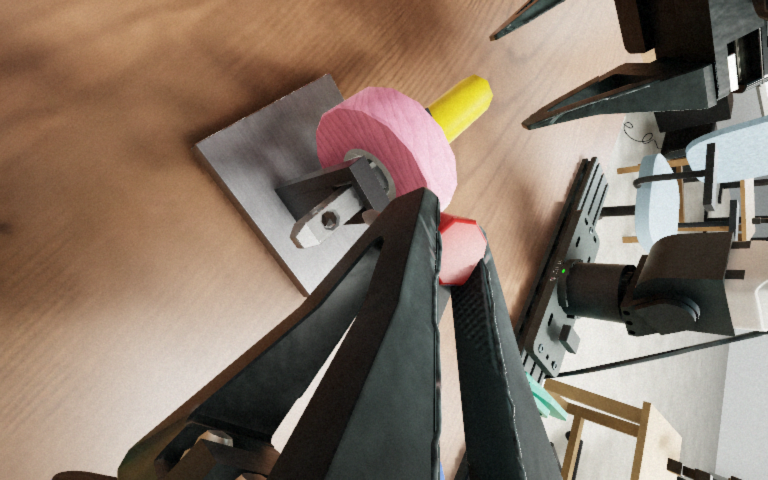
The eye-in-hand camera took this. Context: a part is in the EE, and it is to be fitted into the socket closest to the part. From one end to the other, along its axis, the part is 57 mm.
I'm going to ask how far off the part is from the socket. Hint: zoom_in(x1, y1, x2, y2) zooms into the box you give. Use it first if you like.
zoom_in(290, 170, 390, 270)
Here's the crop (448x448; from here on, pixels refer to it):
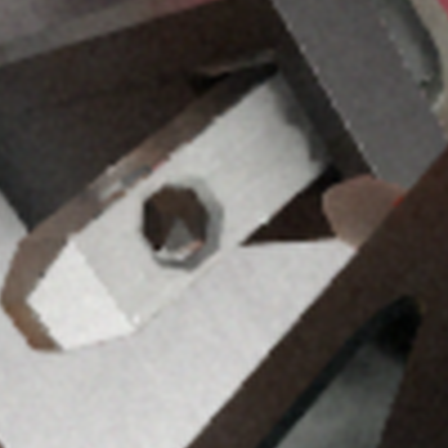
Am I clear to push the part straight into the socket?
No. Tilt the part's tail end 10° up in the image and 15° away from the camera, pivoting on its leading end. Then guide it straight in.
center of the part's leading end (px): (335, 201)
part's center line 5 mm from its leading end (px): (358, 210)
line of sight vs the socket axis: 30°
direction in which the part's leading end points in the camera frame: [-0.41, -0.21, 0.89]
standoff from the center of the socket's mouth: 25.4 mm
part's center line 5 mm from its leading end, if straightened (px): (373, 197)
